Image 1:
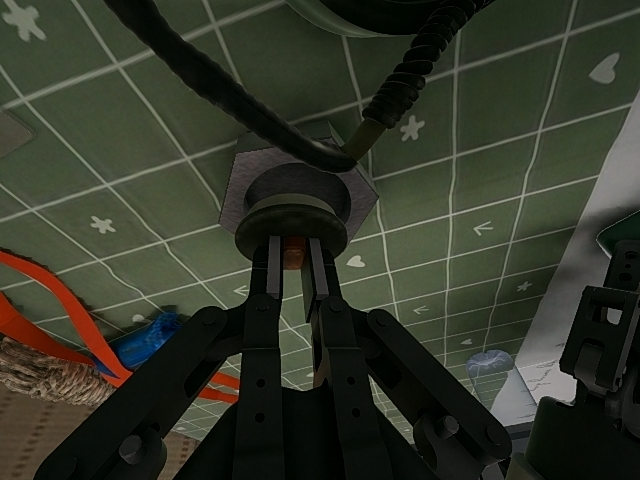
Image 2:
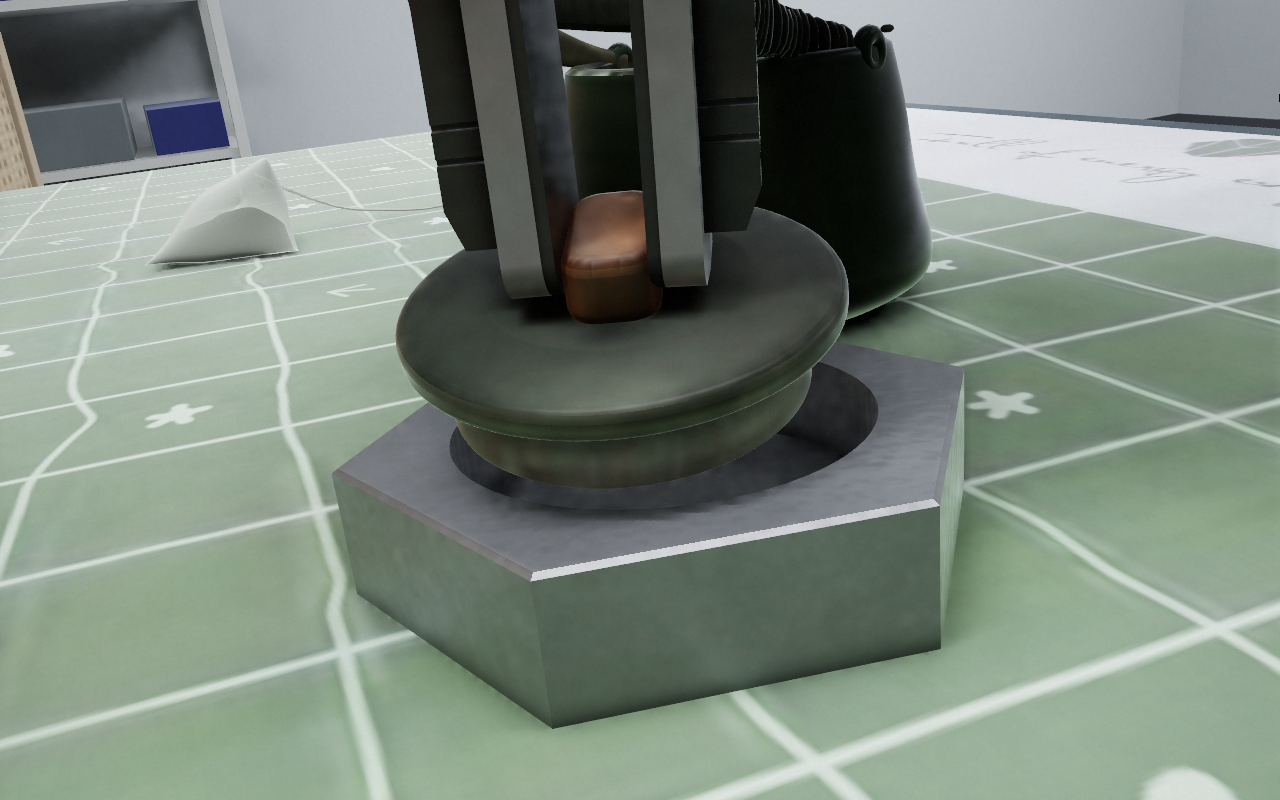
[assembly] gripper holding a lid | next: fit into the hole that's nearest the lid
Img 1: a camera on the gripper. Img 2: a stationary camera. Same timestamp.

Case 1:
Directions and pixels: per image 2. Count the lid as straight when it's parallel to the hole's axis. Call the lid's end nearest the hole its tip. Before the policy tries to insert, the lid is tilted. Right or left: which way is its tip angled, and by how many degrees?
Right, 2 degrees
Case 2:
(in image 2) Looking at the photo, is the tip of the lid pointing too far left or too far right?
It's pointing too far right.
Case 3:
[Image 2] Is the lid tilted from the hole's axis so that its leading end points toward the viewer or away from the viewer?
Away
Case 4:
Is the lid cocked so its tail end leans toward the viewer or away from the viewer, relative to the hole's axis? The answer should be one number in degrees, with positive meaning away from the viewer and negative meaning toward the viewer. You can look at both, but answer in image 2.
-13
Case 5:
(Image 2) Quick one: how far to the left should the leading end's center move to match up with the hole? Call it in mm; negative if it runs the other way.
-3.7
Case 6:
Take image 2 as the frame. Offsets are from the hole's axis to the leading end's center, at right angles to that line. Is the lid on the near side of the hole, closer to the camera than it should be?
Yes
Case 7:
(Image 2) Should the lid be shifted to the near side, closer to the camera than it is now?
No
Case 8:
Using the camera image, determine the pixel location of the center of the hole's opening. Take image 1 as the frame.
[298, 210]
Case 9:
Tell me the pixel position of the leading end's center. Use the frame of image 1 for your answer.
[292, 222]
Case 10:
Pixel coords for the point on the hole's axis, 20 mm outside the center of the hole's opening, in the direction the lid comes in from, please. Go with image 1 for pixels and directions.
[300, 235]
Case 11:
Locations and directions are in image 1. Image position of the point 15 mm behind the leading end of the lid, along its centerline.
[292, 246]
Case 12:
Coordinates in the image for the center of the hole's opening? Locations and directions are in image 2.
[661, 415]
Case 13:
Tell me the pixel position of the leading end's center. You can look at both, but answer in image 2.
[631, 379]
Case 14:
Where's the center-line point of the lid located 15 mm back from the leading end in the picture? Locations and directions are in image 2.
[617, 282]
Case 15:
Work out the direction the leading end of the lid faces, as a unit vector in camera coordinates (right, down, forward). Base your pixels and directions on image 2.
[0.12, 0.83, 0.54]
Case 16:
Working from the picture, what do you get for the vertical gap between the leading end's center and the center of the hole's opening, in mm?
6.8
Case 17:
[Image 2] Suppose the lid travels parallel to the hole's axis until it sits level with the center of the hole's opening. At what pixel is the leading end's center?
[636, 425]
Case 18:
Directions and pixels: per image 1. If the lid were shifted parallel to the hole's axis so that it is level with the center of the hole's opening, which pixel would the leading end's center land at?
[291, 215]
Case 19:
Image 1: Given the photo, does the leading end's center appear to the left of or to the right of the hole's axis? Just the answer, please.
Left
